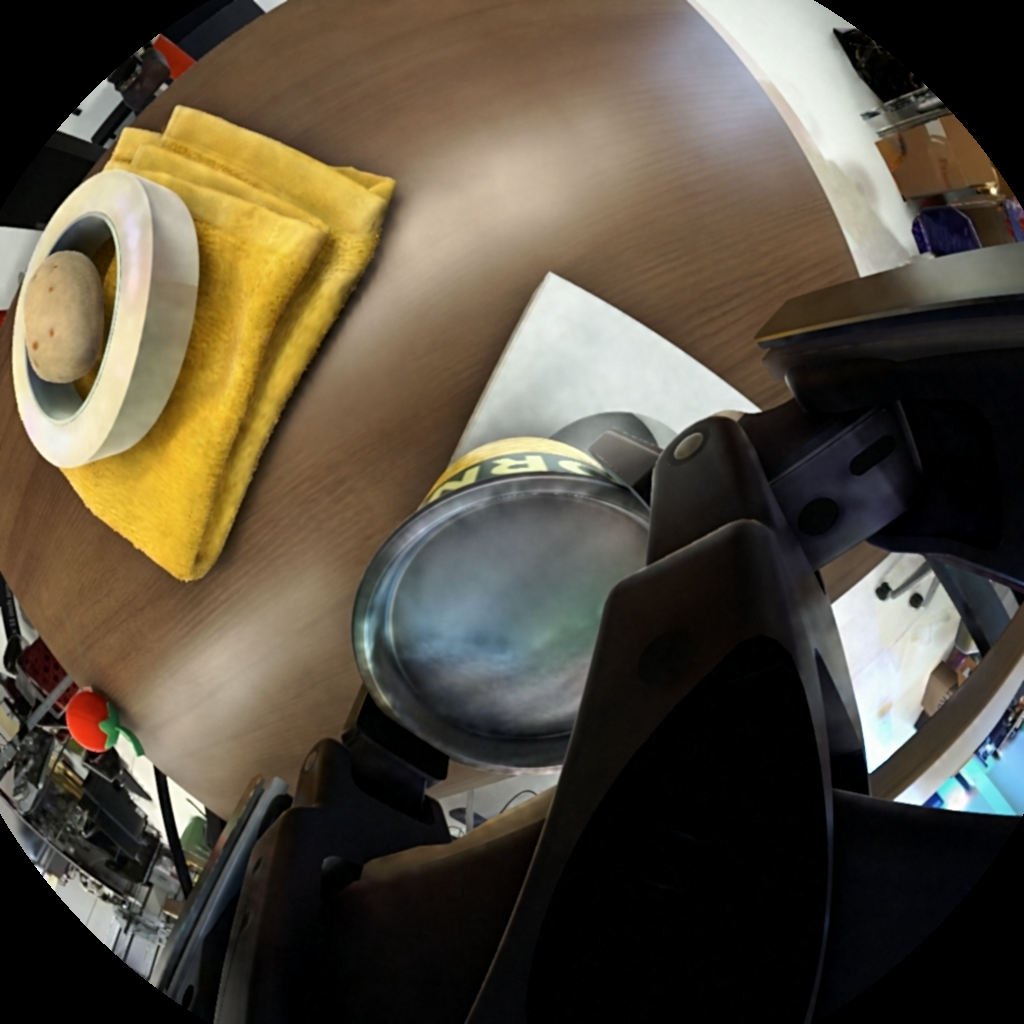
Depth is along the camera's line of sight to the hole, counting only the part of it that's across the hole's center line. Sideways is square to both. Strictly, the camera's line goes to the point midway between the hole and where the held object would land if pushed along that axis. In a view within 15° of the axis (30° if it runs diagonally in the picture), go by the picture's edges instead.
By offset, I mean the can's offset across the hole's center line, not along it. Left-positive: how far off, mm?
27.7 mm

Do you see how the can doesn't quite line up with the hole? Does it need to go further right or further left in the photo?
It needs to go further right.

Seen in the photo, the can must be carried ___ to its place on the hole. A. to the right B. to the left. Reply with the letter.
A

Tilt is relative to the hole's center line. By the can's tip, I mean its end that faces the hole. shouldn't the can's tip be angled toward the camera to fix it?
yes

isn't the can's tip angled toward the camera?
no

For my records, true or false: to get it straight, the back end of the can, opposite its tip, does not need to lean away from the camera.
False
